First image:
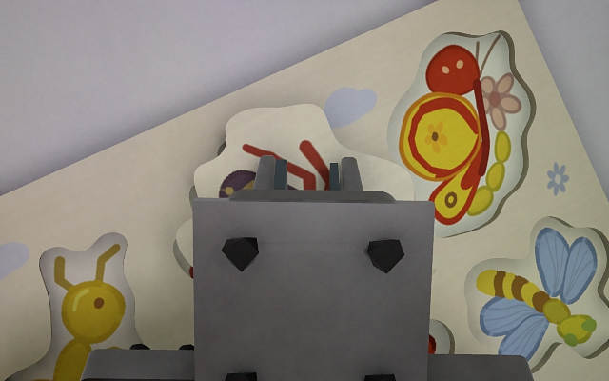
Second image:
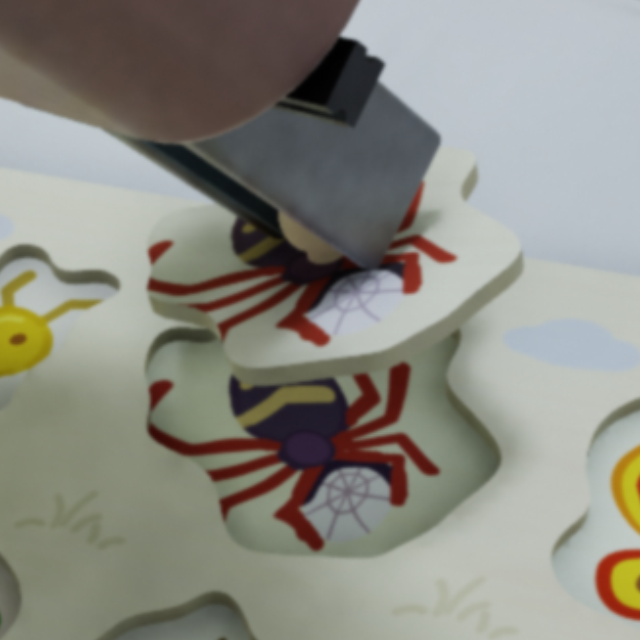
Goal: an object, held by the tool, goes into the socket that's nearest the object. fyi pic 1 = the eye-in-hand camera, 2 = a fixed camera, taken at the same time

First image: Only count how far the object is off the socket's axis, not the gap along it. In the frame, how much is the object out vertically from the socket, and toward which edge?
4.1 mm, toward the top edge
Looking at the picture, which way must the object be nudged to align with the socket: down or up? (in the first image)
Down
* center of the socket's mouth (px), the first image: [280, 232]
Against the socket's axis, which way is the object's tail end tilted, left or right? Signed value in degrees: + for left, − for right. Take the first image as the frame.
16
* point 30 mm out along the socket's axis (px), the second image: [316, 282]
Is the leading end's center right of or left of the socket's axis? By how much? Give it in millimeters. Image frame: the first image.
2.4 mm left
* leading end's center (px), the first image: [297, 219]
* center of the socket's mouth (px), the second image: [315, 411]
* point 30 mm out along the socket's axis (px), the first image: [306, 234]
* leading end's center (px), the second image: [323, 264]
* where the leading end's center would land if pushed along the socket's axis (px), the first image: [272, 219]
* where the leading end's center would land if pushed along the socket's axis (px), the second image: [321, 391]
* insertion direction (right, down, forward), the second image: [0.12, 0.59, 0.80]
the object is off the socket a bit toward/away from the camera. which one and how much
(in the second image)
away, 4.7 mm
